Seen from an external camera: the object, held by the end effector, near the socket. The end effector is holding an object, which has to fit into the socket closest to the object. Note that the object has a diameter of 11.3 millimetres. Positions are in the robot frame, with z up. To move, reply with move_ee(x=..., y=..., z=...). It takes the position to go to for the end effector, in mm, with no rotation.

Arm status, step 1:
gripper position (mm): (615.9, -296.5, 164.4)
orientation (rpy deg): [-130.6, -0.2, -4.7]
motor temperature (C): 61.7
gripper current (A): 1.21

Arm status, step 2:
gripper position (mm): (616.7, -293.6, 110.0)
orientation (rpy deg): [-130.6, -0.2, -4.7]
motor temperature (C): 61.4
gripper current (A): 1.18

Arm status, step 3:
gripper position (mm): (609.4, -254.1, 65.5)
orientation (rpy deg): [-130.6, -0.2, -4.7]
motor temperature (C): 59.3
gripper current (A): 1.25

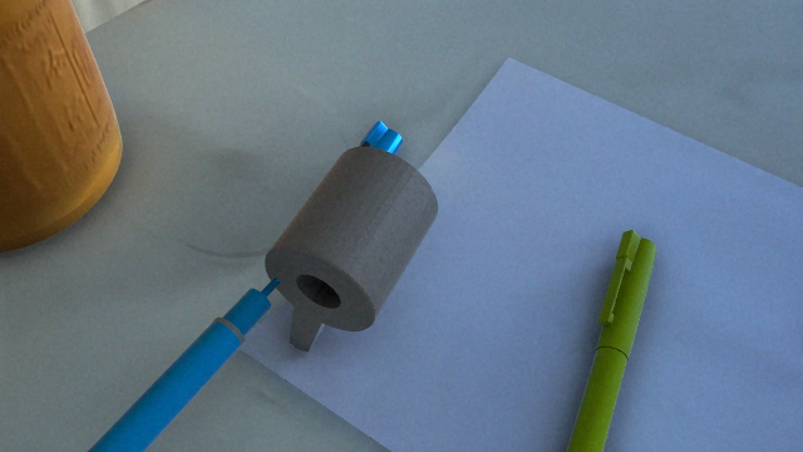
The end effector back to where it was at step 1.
move_ee(x=615.9, y=-296.5, z=164.4)

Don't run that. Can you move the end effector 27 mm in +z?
move_ee(x=609.4, y=-254.1, z=92.5)
